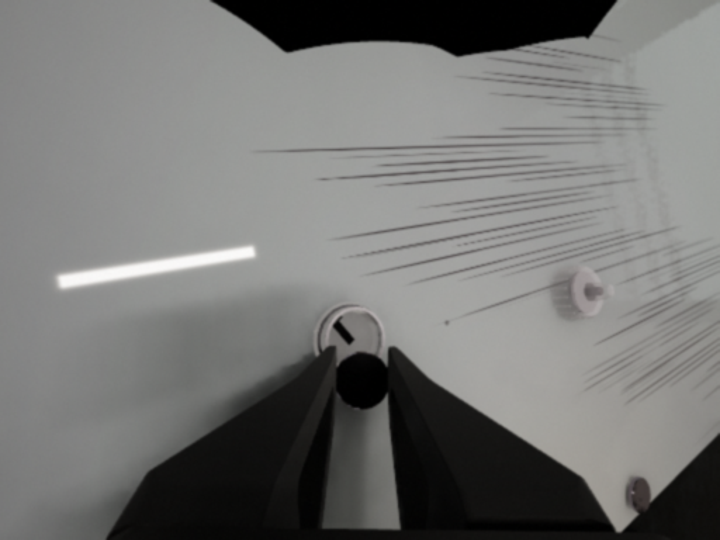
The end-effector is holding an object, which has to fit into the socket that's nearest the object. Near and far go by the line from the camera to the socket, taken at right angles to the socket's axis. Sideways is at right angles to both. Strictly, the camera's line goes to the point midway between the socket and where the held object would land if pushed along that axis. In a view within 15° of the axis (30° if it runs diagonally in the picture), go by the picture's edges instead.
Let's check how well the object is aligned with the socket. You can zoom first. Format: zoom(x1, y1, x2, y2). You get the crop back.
zoom(230, 220, 470, 460)
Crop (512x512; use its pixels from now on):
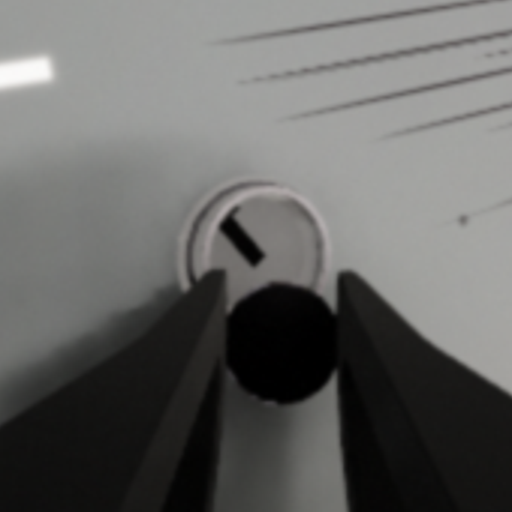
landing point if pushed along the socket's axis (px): (270, 335)
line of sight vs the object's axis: 10°
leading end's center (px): (281, 339)
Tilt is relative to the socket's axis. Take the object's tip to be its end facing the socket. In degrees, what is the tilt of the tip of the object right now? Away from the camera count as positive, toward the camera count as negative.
+25°
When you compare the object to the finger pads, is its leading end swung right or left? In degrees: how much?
Unclear from this view: probably between 29° left and 9° right. A closer look or another angle would help.
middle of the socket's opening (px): (269, 257)
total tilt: 26°
